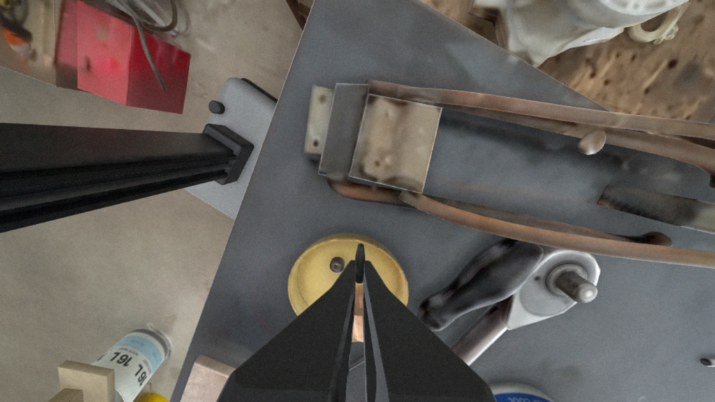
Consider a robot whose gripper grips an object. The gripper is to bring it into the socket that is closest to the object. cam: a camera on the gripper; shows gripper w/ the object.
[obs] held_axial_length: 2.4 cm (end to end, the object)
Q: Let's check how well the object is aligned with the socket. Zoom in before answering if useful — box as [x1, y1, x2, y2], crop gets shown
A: [310, 230, 420, 340]
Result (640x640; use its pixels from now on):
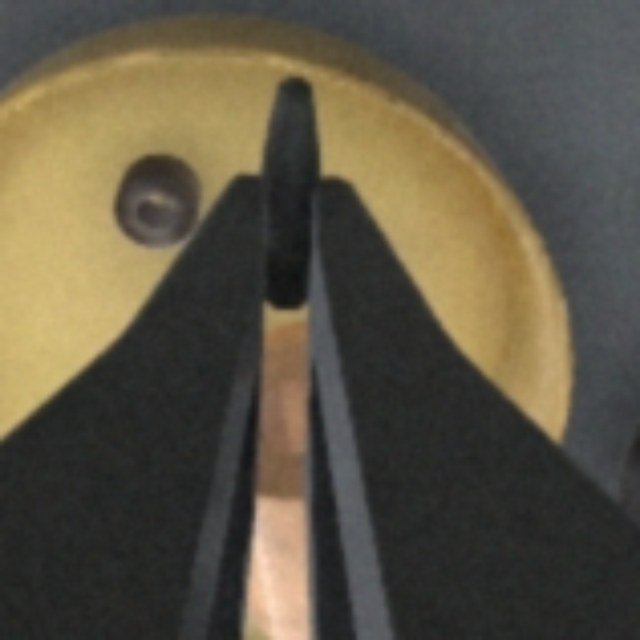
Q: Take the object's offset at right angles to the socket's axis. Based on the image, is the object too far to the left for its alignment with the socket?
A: No
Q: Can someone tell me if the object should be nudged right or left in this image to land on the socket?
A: It should be nudged left.
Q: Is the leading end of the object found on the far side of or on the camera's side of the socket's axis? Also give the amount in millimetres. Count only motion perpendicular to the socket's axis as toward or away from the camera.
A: camera's side, 3.2 mm
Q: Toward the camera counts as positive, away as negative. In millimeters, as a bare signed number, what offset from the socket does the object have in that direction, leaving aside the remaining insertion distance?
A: 3.2
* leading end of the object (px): (286, 292)
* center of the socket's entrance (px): (295, 415)
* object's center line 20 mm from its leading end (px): (292, 120)
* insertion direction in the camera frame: [0.12, 0.87, 0.48]
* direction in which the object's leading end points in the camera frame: [-0.02, 0.89, 0.46]
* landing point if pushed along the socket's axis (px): (311, 441)
